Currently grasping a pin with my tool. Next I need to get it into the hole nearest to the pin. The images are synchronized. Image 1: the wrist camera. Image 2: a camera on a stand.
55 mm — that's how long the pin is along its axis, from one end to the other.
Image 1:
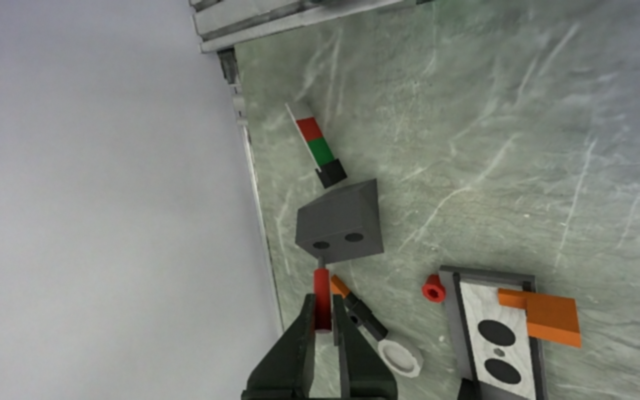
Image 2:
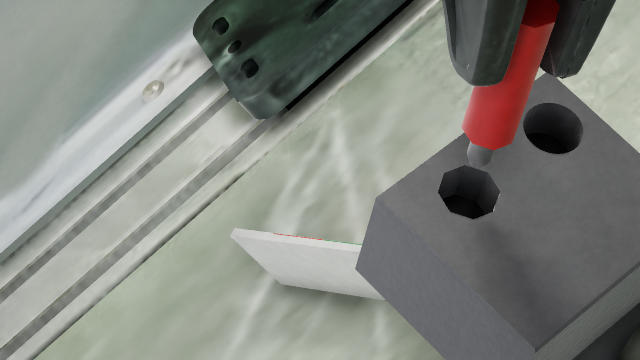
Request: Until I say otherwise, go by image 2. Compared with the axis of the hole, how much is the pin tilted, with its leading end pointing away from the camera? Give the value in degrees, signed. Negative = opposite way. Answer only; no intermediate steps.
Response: -4
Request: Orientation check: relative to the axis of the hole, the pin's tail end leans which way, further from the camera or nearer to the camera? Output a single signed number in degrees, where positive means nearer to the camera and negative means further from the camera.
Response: -4
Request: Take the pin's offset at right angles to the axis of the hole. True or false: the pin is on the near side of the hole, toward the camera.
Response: False
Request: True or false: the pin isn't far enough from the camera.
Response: False
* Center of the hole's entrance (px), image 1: [321, 245]
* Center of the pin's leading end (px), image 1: [321, 256]
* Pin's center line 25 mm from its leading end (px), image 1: [322, 286]
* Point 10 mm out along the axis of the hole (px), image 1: [321, 256]
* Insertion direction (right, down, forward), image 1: [0.01, -0.80, 0.59]
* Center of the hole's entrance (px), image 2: [469, 192]
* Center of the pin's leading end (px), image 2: [477, 162]
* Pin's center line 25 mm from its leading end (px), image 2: [499, 94]
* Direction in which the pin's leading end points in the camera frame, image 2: [-0.13, 0.59, 0.80]
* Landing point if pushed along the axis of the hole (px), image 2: [468, 186]
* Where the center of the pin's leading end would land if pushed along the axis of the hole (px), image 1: [321, 244]
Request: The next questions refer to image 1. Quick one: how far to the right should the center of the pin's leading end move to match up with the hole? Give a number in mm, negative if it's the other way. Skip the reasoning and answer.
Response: -0.2
